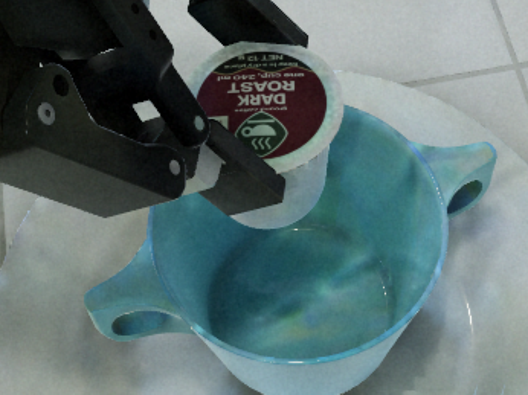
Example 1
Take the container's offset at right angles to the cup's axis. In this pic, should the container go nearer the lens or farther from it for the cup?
Nearer
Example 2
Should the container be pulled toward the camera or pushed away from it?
pulled
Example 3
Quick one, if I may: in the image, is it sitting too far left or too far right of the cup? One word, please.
left
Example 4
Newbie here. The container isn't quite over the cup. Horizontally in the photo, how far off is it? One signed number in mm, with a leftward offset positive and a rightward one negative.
+8.3 mm
